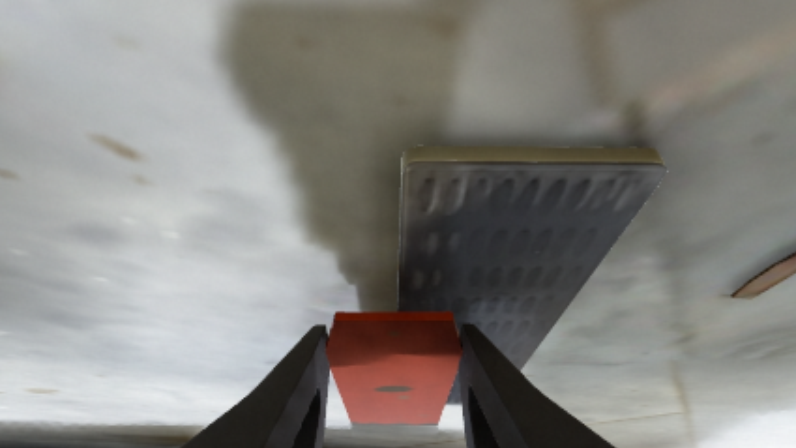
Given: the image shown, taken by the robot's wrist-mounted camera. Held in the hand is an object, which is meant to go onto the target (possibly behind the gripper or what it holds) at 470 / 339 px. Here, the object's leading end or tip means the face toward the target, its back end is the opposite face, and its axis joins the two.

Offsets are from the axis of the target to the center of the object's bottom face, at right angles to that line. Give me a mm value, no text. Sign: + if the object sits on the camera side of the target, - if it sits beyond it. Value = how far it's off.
6.9
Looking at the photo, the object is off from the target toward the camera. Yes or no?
Yes
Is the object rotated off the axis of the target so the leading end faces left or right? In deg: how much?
right, 1 degree
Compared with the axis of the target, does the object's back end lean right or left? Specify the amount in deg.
left, 1 degree
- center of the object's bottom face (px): [394, 384]
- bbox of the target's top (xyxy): [393, 162, 677, 405]
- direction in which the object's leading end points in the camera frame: [0.00, -0.82, 0.58]
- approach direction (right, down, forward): [-0.01, -0.81, 0.59]
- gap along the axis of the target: 15.9 mm
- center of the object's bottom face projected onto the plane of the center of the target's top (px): [394, 334]
